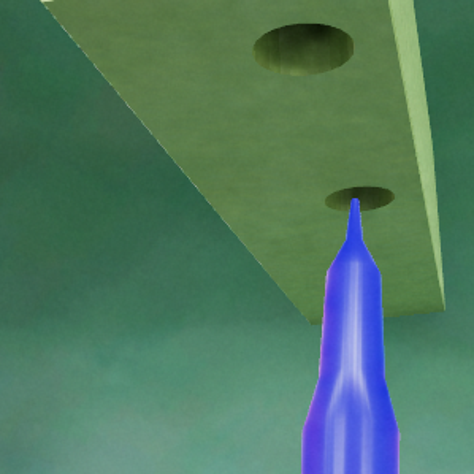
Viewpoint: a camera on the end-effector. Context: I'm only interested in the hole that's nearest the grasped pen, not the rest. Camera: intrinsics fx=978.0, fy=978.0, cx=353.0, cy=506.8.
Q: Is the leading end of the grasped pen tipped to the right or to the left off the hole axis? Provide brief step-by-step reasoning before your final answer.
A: Leading end at [355, 200]
20 mm back along its center line: [351, 370]
If it were straight, that would be at [368, 377]
The difference has a component of 16.1 px to the left
At about 9.12 px/mm, that's 16.1 / 9.12 = 1.8 mm
Its back end leans asin(1.8 / 20) = 5° that way, so its leading end points to the right
=> right
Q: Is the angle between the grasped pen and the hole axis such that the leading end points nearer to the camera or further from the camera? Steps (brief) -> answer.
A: If it were straight, the grasped pen would be seen about 71° from end-on
It's seen about 61° from end-on
Its back end leans 71 - 61 = 10° nearer to the camera, so its leading end points further from the camera
=> further
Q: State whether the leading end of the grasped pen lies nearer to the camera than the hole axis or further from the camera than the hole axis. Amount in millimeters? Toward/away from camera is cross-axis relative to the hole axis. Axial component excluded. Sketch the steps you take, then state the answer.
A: Leading end at [355, 200], hole at [303, 50]
Gap along the axis ≈ 18.8 mm
Pushed straight in, it lands at [342, 35]
Its miss has a component of 12.2 px nearer to the camera
Scale that way ≈ 4.48 px/mm
Offset = 12.2 / 4.48 = 2.7 mm
=> nearer, 2.7 mm
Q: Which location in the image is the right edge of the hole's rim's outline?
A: [355, 46]
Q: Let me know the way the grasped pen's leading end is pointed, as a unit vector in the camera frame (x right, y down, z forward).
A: [0.02, -0.98, 0.20]
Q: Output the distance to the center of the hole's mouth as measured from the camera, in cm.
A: 12.5 cm
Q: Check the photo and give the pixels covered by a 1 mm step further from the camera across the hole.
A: 4.4
